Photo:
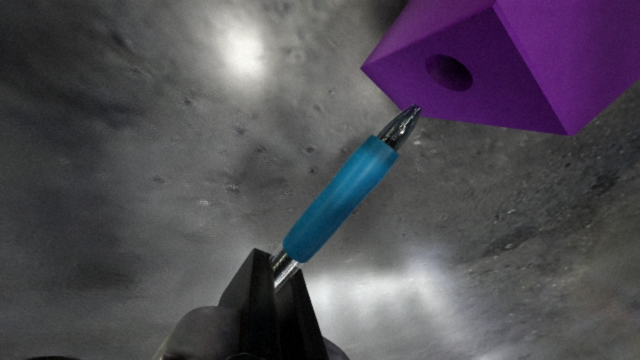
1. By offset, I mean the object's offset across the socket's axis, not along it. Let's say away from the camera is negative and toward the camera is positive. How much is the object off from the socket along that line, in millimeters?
+4.7 mm
